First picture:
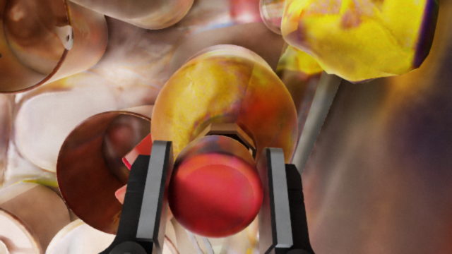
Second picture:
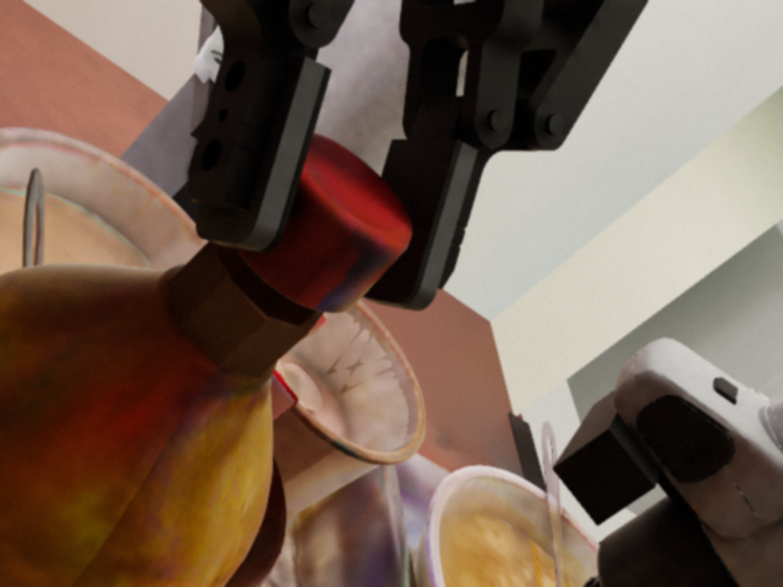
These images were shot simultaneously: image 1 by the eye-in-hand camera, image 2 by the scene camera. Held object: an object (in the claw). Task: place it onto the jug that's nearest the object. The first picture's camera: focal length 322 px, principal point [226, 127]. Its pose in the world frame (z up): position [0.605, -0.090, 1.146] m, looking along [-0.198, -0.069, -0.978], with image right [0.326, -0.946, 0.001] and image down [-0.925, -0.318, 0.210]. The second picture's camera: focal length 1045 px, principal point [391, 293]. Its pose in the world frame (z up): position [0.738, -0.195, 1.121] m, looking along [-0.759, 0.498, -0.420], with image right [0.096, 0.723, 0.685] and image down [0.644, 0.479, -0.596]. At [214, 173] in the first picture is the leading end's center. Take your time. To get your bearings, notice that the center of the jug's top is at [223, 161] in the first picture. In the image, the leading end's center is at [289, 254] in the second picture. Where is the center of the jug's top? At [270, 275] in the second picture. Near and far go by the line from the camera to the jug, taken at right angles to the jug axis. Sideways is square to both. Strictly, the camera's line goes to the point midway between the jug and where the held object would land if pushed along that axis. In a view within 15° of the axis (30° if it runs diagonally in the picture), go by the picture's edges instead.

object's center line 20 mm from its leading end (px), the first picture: [216, 196]
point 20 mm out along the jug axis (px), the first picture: [222, 178]
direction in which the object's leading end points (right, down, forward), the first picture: [-0.06, -0.29, 0.96]
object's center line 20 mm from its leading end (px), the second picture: [344, 189]
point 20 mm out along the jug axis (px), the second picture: [332, 217]
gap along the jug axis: 4.1 mm
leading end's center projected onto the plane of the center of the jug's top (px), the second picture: [277, 266]
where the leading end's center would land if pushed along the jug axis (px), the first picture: [215, 170]

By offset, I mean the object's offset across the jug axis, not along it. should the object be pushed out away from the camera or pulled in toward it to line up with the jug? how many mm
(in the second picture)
pulled in toward the camera, 5.4 mm

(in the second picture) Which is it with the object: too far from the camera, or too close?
Too far from the camera, 5.4 mm.

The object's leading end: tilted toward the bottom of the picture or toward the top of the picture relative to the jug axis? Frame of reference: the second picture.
down

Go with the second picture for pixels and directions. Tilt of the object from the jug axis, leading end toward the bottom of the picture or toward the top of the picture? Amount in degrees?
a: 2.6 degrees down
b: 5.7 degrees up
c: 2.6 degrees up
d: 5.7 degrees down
d

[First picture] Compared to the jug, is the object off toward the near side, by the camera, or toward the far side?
Toward the far side, 4.2 mm.

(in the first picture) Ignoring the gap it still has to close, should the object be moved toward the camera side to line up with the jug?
Yes
